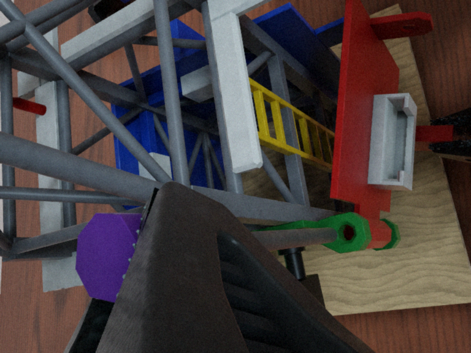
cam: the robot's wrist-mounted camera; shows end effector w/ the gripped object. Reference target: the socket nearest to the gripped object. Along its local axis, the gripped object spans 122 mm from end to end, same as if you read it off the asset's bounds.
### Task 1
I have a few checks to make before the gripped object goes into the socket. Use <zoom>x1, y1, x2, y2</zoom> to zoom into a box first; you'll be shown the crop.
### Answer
<zoom>290, 180, 390, 280</zoom>
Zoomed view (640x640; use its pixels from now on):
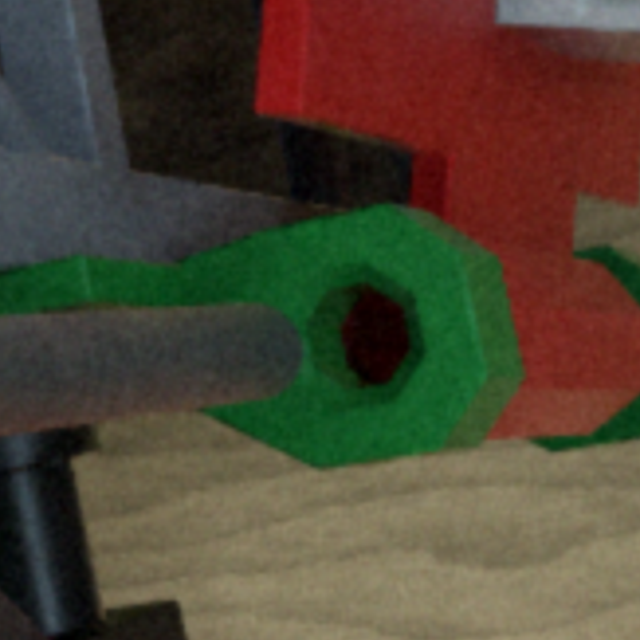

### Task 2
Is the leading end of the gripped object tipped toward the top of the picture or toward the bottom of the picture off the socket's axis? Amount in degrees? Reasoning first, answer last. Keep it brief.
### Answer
Leading end at (287, 348)
30 mm back along its center line: (108, 365)
If it were straight, that would be at (112, 340)
The difference has a component of 24.8 px toward the bottom of the picture
At about 18.26 px/mm, that's 24.8 / 18.26 = 1.4 mm
Its rear end leans asin(1.4 / 30) = 3° that way, so its leading end points toward the top of the picture
Answer: 3° up

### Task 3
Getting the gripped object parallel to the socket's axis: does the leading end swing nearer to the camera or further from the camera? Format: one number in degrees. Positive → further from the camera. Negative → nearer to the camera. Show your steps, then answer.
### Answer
Leading end at (287, 348)
30 mm back along its center line: (108, 365)
If it were straight, that would be at (112, 340)
The difference has a component of 3.4 px further from the camera
At about 17.07 px/mm, that's 3.4 / 17.07 = 0.2 mm
Its rear end leans asin(0.2 / 30) = 0° that way
Answer: 0

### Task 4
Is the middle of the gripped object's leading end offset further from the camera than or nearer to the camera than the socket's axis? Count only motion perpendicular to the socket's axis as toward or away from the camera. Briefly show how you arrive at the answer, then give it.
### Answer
Leading end at (287, 348), socket at (351, 336)
Gap along the axis ≈ 3.0 mm
Pushed straight in, it lands at (301, 348)
Its miss has a component of 48.8 px further from the camera
Scale that way ≈ 15.12 px/mm
Offset = 48.8 / 15.12 = 3.2 mm
Answer: Further

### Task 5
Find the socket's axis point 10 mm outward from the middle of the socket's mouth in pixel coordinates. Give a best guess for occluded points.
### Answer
(301, 333)

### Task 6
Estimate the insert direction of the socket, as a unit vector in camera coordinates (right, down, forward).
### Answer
[0.52, 0.13, 0.85]

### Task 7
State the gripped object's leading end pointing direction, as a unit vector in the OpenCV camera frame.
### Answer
[0.52, 0.08, 0.85]

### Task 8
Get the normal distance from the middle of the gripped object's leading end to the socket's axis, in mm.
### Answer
3.4
